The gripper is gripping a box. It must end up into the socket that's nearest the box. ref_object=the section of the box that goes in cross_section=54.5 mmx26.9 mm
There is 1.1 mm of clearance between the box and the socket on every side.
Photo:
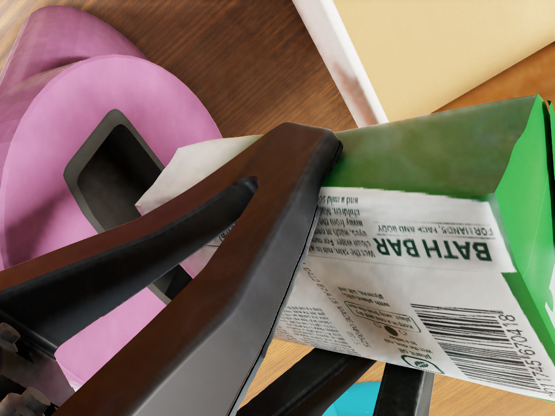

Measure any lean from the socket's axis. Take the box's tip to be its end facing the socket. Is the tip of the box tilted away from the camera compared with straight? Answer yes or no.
yes

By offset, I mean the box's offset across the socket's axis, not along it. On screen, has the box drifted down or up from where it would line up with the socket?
Down

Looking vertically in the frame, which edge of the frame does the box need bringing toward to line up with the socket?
The top edge

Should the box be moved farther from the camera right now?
Yes

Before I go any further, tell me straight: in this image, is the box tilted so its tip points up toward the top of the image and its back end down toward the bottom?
Yes

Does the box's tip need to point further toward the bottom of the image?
Yes
